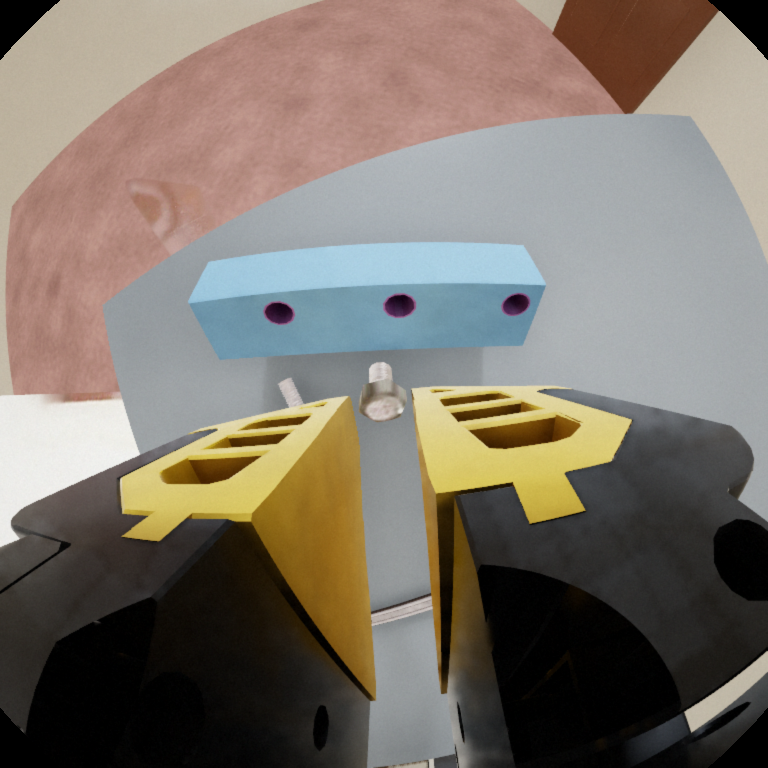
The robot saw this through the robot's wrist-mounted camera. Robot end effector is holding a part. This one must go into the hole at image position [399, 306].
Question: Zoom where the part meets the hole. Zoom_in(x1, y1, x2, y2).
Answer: zoom_in(290, 270, 480, 460)
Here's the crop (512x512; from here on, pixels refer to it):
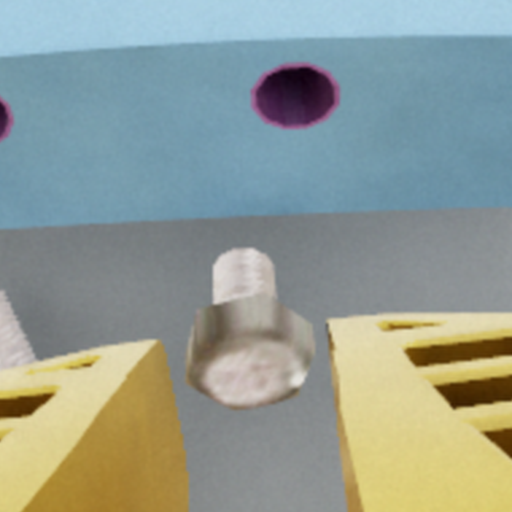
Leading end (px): (243, 272)
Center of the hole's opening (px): (295, 97)
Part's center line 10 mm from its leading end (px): (248, 348)
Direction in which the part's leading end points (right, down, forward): [-0.05, -0.69, 0.72]
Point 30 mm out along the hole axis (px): (326, 411)
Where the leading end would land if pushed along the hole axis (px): (241, 235)

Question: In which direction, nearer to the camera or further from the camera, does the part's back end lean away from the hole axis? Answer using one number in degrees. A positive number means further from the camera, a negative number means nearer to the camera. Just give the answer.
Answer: -10

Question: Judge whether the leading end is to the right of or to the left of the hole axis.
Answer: Left

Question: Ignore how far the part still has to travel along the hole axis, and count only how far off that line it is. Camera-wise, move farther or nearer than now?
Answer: Nearer

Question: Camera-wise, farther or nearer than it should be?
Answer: Farther
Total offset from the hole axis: 18.6 mm
